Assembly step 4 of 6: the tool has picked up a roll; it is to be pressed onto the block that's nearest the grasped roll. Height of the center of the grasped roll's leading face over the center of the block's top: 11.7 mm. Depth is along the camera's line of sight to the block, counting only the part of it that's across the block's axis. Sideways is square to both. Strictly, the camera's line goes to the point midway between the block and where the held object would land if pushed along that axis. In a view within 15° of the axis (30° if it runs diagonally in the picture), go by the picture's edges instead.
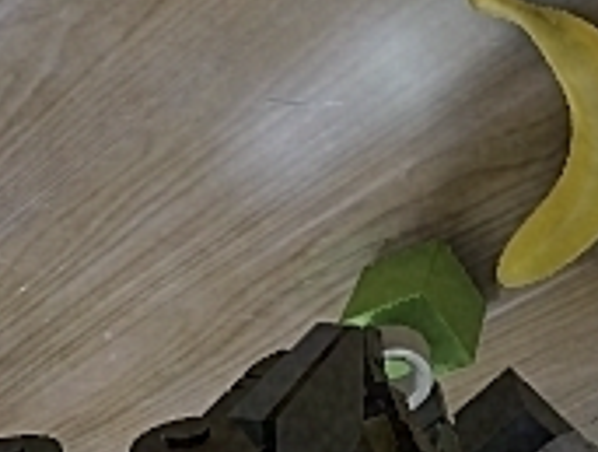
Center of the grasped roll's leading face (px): (390, 357)
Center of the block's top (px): (406, 345)
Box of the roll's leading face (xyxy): [351, 324, 429, 389]
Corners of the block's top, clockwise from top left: (335, 325), (422, 293), (475, 365), (391, 393)
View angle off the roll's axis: 33 degrees
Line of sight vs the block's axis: 45 degrees
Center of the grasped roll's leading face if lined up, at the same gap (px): (400, 361)
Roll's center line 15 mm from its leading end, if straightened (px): (383, 378)
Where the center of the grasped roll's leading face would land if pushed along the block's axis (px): (396, 341)

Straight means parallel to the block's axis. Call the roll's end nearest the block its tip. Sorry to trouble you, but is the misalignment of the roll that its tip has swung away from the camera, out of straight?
Yes

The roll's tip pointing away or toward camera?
away

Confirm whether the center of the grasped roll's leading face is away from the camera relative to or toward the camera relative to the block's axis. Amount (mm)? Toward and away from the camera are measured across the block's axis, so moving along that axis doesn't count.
Unclear from this view: somewhere between 3 mm toward and 9 mm away. A closer look or another angle would help.

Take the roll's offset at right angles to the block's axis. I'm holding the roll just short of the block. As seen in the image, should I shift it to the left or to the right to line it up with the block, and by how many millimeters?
To the right, 6 mm
